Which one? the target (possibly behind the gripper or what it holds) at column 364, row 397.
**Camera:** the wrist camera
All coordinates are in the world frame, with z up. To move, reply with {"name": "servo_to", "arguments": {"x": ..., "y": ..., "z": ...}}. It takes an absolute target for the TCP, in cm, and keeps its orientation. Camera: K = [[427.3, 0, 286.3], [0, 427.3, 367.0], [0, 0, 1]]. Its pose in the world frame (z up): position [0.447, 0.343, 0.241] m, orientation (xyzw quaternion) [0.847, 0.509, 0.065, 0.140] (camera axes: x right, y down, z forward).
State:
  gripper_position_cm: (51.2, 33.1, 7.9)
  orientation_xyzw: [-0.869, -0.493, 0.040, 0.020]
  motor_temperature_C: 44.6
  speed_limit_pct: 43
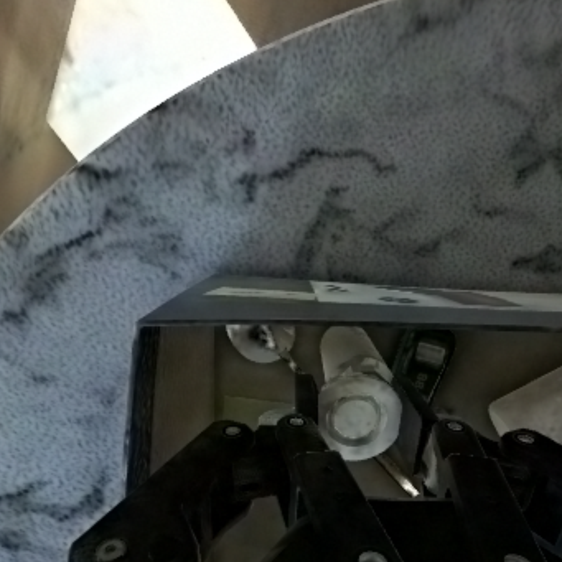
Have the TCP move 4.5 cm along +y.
{"name": "servo_to", "arguments": {"x": 51.2, "y": 37.6, "z": 7.9}}
